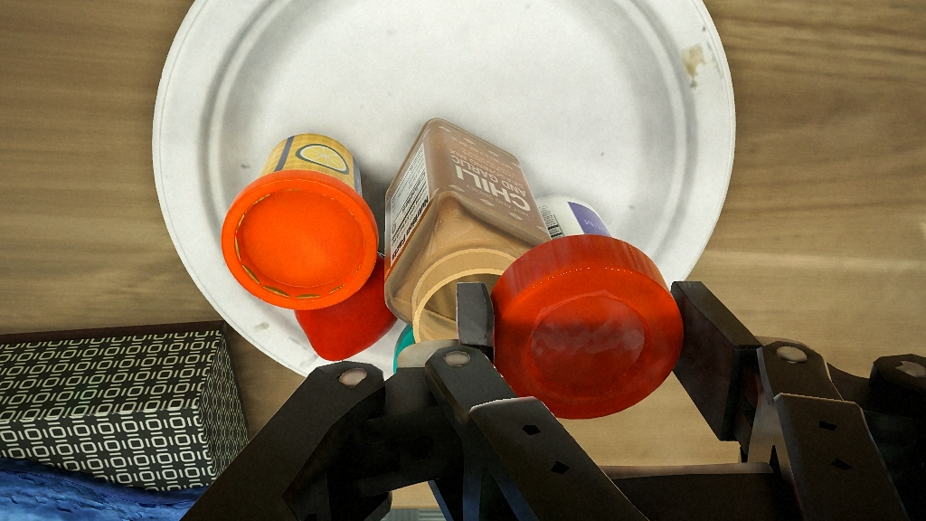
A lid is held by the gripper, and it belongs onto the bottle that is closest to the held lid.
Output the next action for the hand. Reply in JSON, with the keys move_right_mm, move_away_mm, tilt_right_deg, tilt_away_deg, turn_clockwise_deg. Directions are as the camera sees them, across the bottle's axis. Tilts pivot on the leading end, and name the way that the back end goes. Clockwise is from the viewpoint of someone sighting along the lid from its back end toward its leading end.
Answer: {"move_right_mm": -24.7, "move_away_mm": 9.3, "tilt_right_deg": 3, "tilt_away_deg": 1, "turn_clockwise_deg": 0}
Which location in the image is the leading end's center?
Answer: (576, 313)
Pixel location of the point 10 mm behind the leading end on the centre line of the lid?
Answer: (585, 338)
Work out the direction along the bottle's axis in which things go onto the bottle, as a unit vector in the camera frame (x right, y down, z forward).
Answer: [-0.10, -0.50, 0.86]
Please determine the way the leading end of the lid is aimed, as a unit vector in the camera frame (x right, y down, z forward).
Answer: [-0.04, -0.49, 0.87]
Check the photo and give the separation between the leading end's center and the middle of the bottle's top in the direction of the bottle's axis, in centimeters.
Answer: 2.0 cm
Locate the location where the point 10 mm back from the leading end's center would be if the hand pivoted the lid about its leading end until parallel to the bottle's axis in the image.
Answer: (587, 338)
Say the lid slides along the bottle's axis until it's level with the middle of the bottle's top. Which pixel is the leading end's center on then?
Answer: (559, 272)
